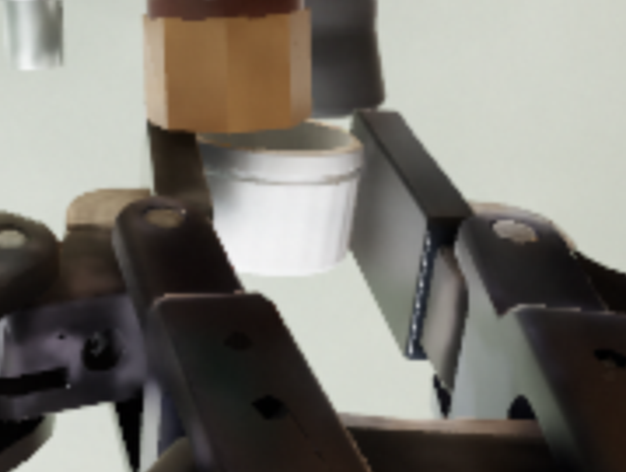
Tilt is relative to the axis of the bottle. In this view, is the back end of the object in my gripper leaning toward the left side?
Yes
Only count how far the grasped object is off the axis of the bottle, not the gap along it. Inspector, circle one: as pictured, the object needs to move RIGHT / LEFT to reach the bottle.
Left
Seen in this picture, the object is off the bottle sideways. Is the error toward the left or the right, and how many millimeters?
Toward the right, 6 mm
